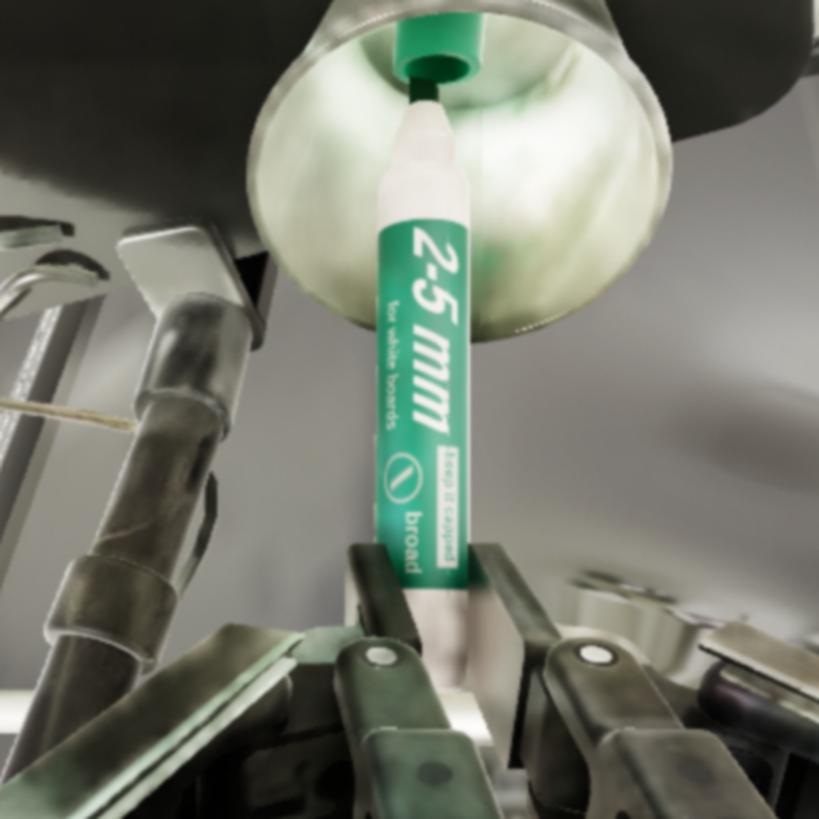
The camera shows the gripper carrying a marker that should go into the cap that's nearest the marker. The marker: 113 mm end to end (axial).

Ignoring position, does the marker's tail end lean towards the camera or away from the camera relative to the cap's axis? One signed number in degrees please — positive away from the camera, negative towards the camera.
-6
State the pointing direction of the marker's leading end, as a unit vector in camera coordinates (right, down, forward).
[0.02, -1.00, 0.09]
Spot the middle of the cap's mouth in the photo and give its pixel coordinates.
(436, 69)
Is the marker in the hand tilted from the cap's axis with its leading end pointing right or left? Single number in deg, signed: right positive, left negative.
-2
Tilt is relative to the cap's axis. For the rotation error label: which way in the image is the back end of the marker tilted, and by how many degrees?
Right, 2°
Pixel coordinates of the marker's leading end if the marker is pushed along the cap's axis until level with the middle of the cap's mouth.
(421, 69)
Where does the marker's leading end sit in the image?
(420, 77)
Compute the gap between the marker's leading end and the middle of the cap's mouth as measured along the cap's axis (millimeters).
1.5
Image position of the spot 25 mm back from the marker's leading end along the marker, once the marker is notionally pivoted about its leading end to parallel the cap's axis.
(414, 211)
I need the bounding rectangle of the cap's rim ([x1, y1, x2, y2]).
[403, 54, 470, 83]
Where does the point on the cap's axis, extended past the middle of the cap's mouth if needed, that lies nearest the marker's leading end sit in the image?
(436, 77)
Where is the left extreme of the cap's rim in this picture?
(403, 70)
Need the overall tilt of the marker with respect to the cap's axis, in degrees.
7
